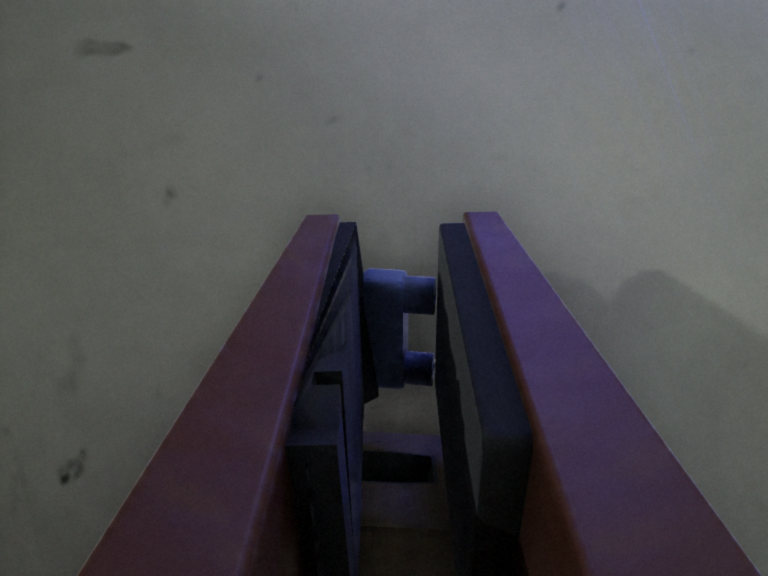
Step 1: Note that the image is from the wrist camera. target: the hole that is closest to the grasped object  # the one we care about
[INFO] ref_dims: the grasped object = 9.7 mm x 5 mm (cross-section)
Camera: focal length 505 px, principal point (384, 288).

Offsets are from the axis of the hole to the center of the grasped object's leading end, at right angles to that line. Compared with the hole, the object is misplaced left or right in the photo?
Left
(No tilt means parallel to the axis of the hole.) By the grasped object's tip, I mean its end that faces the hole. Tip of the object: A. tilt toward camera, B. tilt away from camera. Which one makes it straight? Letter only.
A
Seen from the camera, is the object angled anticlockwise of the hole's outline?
No
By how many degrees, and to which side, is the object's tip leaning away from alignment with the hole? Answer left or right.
5.4 degrees, right
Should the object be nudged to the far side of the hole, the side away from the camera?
No
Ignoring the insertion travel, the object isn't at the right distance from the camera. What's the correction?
Bring it closer to the camera.
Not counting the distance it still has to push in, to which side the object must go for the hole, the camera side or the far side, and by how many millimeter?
To the camera side, 7.6 mm.
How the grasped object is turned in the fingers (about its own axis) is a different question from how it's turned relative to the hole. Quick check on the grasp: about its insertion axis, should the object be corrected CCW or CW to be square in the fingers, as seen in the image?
CCW
